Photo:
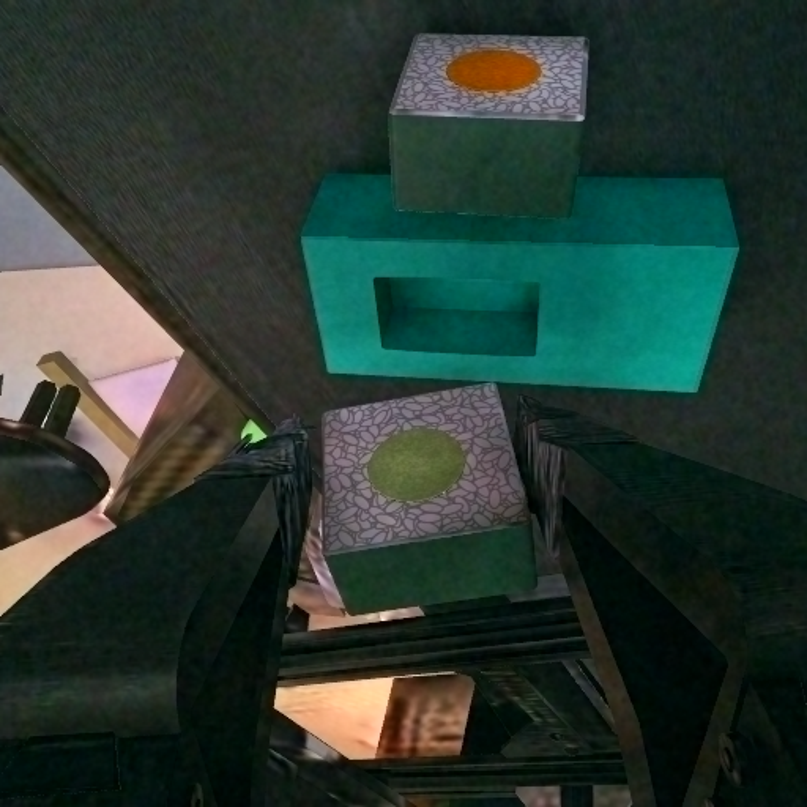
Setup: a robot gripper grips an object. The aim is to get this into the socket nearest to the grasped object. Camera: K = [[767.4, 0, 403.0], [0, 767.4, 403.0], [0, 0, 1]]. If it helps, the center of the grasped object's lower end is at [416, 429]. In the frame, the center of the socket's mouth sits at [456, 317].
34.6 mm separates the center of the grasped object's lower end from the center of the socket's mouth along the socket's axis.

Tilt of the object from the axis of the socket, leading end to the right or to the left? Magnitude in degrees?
12° left
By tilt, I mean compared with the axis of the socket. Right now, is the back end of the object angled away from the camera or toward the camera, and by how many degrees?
Toward the camera, 5 degrees
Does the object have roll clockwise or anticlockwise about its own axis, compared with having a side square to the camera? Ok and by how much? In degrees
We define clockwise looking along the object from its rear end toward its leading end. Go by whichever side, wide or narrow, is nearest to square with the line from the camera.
5° anticlockwise
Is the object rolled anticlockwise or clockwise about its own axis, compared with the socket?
anticlockwise
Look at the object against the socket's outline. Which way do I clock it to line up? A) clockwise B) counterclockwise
A
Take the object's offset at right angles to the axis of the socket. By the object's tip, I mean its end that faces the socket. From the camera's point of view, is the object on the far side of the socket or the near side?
The far side
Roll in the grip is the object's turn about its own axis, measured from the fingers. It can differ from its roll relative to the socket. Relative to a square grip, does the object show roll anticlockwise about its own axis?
yes
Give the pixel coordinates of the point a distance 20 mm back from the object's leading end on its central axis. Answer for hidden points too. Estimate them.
[424, 501]
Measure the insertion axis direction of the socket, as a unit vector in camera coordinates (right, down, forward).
[0.15, -0.73, 0.67]
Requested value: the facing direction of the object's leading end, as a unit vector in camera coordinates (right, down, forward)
[-0.07, -0.69, 0.72]
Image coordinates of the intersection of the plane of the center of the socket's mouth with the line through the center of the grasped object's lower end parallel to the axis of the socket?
[435, 323]
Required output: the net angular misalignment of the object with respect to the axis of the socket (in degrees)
13
